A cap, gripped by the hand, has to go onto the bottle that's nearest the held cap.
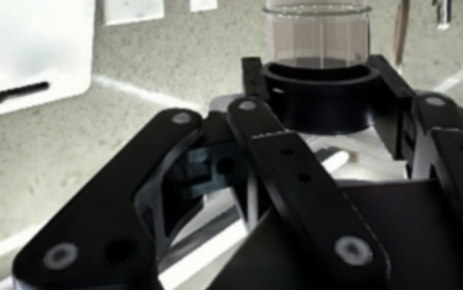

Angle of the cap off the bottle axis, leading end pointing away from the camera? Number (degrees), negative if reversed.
0
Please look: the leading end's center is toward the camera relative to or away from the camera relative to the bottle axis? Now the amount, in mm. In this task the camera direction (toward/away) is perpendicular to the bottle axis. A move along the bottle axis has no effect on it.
Unclear from this view: probably between 10.0 mm toward and 1.0 mm away. I'd look again from closer, or from another side.
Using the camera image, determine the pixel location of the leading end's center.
(318, 68)
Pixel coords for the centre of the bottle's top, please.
(316, 56)
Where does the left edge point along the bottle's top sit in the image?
(268, 56)
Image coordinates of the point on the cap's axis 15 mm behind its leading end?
(318, 109)
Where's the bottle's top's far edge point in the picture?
(316, 47)
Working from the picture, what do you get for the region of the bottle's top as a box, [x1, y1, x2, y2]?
[268, 47, 367, 68]
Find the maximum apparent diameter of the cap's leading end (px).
120 px
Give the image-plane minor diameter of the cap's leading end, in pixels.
28 px
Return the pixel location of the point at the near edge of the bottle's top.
(317, 68)
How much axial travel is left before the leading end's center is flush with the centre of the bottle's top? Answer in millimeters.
3.1 mm
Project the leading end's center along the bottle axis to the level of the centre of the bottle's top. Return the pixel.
(318, 59)
